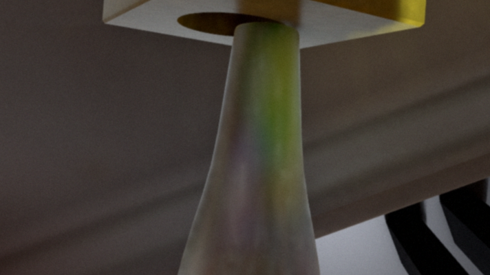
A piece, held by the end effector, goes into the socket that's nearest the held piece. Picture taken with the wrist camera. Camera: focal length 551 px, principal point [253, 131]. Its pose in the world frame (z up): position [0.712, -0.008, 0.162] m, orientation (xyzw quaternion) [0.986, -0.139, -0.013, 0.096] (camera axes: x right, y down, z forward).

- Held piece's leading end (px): [267, 30]
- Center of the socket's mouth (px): [233, 25]
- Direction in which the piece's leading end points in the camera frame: [0.07, -0.99, 0.07]
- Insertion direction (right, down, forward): [0.07, -1.00, 0.02]
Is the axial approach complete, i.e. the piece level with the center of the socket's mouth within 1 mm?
Yes
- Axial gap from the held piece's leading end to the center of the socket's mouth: 0.5 mm
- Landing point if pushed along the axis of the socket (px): [267, 27]
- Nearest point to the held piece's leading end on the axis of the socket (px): [233, 28]
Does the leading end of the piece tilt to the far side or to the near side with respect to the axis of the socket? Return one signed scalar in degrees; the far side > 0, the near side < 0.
3
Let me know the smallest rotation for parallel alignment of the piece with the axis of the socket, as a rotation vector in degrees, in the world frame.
[3, -1, 0]
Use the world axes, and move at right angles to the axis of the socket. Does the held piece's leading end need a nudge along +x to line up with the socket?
No
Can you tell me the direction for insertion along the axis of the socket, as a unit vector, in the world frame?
[0.34, 0.92, -0.21]
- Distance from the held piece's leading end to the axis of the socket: 6.4 mm
